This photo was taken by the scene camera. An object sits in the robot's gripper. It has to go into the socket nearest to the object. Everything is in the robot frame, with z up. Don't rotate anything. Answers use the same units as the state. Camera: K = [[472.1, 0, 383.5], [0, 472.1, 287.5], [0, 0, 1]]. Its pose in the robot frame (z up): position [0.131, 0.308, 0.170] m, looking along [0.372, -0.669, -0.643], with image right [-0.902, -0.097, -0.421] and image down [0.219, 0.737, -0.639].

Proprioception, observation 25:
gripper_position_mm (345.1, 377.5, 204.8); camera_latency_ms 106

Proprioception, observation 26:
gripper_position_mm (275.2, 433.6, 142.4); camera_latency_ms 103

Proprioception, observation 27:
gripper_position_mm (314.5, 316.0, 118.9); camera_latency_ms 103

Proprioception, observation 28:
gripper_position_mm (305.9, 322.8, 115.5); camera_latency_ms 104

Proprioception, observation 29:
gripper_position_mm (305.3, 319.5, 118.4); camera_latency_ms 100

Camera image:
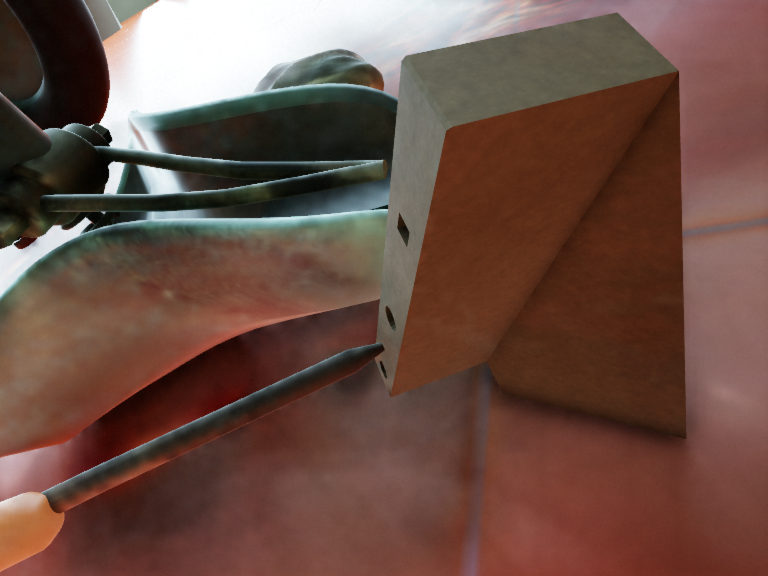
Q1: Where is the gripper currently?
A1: (305.3, 319.5, 118.4)
